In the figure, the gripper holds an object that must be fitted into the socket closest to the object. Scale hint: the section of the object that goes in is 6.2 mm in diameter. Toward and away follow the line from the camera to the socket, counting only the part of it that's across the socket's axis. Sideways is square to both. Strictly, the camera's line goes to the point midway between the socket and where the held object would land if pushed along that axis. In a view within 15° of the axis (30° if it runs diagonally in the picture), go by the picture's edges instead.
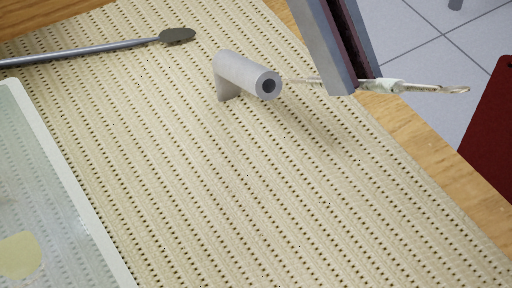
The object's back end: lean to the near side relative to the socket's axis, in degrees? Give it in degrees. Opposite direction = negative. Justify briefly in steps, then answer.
Leading end at (281, 80)
50 mm back along its center line: (322, 82)
If it were straight, that would be at (329, 103)
The difference has a component of 14.7 px to the near side
At about 1.87 px/mm, that's 14.7 / 1.87 = 7.9 mm
Its back end leans asin(7.9 / 50) = 9° that way, so its leading end points to the far side
Final answer: 9

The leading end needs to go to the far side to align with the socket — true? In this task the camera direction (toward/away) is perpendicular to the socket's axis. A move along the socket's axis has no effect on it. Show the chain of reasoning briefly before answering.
Leading end at (281, 80), socket at (268, 85)
Gap along the axis ≈ 20.3 mm
Pushed straight in, it lands at (264, 71)
Its miss has a component of 10.0 px to the near side
Scale that way ≈ 1.67 px/mm
Offset = 10.0 / 1.67 = 6.0 mm
Final answer: Yes

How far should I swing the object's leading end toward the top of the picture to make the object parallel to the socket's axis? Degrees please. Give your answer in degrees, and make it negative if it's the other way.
8

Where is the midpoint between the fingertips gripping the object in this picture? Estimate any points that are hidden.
(355, 85)

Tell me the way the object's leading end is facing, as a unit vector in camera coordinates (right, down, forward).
[-0.34, -0.09, 0.94]

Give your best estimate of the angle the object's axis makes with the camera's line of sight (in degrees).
21 degrees
